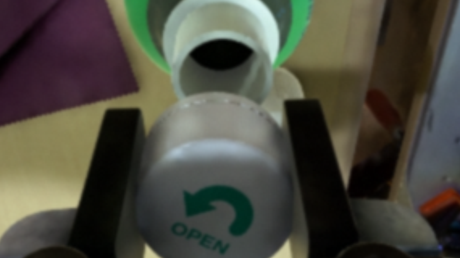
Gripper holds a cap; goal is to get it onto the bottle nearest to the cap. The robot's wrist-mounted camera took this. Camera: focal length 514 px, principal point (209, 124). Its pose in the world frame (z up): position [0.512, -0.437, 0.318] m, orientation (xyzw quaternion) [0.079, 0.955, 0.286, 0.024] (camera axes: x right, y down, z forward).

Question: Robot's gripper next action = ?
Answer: Tilt the cap's back end 8° to the far side, pivoting on its leading end. Move the cap 2 mm right and 6 mm to the near side. Then slide it straight on.
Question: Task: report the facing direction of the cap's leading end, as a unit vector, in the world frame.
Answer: [0.01, 0.14, -0.99]
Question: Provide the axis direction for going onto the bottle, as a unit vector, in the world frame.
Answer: [0.00, 0.00, -1.00]
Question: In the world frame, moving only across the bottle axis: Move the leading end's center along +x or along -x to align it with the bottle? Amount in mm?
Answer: 3 mm -x
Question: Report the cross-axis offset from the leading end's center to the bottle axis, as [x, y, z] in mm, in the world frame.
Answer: [-2.9, -6.1, 0.0]
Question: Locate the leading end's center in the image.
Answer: (215, 157)
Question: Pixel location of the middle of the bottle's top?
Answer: (222, 78)
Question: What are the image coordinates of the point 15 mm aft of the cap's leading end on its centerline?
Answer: (215, 196)
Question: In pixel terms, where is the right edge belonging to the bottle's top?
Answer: (273, 77)
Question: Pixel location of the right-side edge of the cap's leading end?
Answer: (287, 156)
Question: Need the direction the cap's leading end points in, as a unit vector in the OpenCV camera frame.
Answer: [0.01, -0.42, 0.91]
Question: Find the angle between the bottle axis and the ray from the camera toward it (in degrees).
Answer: 28
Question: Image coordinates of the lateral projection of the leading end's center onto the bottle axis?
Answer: (224, 132)
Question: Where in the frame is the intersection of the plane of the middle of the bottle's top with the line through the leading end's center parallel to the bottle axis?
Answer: (214, 101)
